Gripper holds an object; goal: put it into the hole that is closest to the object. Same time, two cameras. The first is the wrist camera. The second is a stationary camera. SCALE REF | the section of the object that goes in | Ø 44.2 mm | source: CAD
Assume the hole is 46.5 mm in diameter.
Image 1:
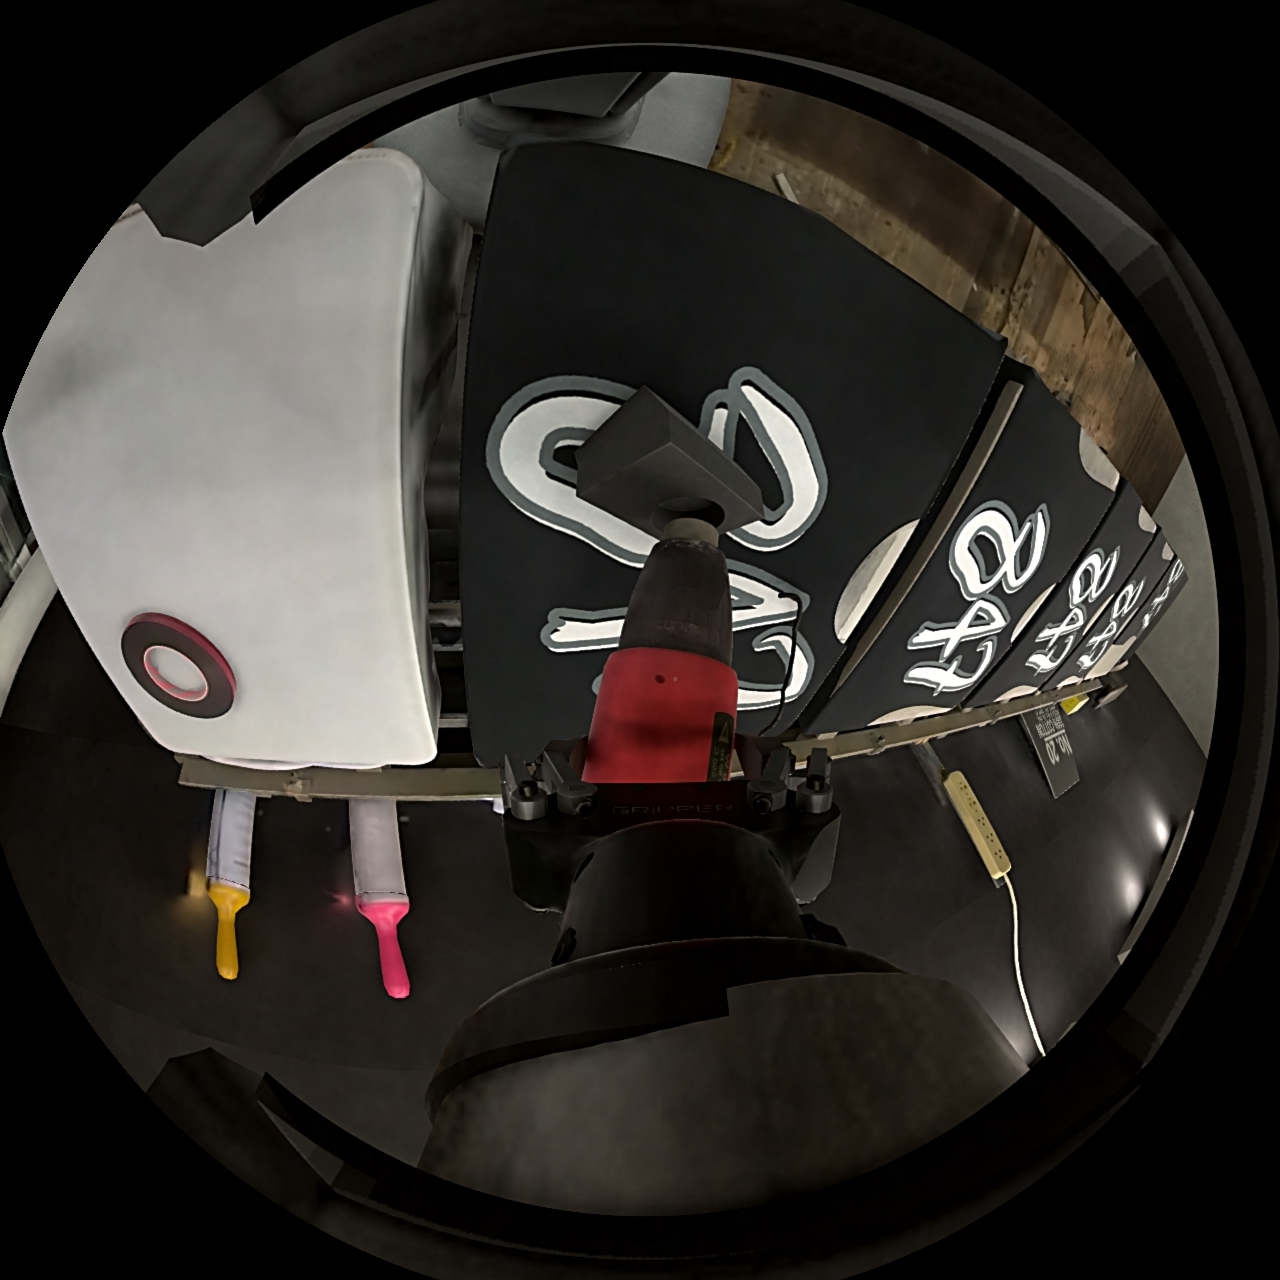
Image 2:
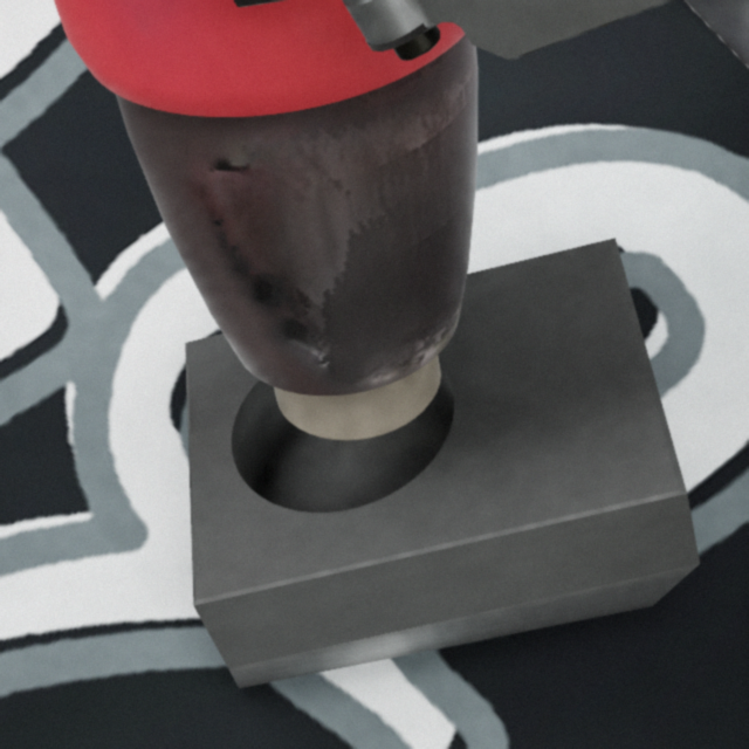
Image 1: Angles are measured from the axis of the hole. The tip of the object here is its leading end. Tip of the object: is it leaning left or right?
Right.
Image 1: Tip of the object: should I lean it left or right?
Left.
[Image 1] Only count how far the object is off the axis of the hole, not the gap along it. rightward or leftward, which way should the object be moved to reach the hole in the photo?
leftward
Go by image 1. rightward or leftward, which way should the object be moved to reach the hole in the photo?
leftward
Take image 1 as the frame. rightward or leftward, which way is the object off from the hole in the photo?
rightward
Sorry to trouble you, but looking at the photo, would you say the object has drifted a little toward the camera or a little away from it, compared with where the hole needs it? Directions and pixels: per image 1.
toward
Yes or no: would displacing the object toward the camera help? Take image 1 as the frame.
No
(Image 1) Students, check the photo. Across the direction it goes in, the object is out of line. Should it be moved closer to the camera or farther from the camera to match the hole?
Farther
